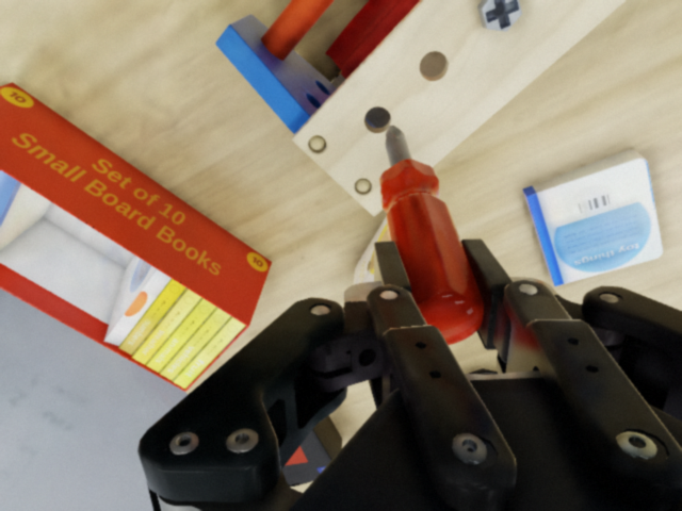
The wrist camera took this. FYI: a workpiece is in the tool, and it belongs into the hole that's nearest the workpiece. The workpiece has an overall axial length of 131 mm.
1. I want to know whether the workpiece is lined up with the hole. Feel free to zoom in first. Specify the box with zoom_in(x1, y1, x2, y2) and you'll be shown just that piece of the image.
zoom_in(310, 50, 420, 160)
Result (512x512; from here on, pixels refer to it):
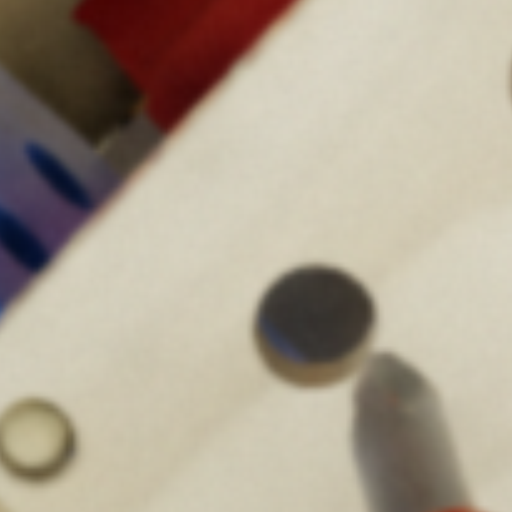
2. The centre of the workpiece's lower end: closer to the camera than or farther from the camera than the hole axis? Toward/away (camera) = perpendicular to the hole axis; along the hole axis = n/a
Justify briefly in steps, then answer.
Leading end at [380, 366], hole at [315, 327]
Gap along the axis ≈ 30.0 mm
Pushed straight in, it lands at [377, 288]
Its miss has a component of 37.0 px closer to the camera
Scale that way ≈ 8.36 px/mm
Offset = 37.0 / 8.36 = 4.4 mm
=> Closer
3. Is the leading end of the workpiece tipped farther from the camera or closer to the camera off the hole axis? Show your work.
Leading end at [380, 366]
20 mm back along its center line: [405, 455]
If it were straight, that would be at [383, 428]
The difference has a component of 28.9 px farther from the camera
At about 9.62 px/mm, that's 28.9 / 9.62 = 3.0 mm
Its tail end leans asin(3.0 / 20) = 9° that way, so its leading end points closer to the camera
=> Closer
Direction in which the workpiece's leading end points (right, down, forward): [-0.04, -0.65, 0.76]
